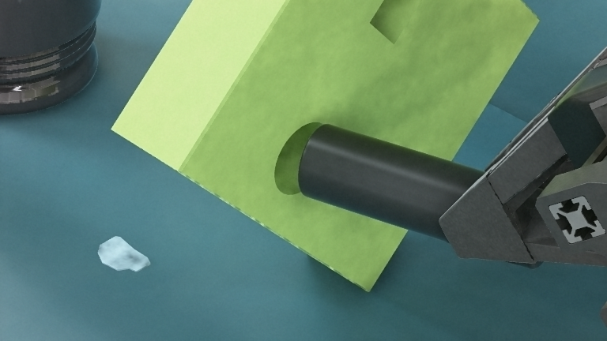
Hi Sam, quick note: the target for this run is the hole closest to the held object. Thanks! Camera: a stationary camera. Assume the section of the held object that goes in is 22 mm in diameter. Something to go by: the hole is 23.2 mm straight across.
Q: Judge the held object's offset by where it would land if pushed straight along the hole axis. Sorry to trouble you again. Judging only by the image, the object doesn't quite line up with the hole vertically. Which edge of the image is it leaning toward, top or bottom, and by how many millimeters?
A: Top, 1.6 mm
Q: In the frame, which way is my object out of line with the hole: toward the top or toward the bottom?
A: top
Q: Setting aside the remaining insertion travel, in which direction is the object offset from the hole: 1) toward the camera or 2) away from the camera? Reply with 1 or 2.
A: 1
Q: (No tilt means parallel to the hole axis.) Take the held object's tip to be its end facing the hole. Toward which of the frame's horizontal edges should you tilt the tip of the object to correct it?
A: Toward the top edge
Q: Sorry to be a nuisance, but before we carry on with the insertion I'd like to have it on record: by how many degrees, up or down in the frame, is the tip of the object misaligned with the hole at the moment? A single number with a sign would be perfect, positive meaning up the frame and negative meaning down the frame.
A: -12°
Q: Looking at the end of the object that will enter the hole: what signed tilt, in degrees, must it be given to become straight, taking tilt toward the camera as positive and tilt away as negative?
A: -10°
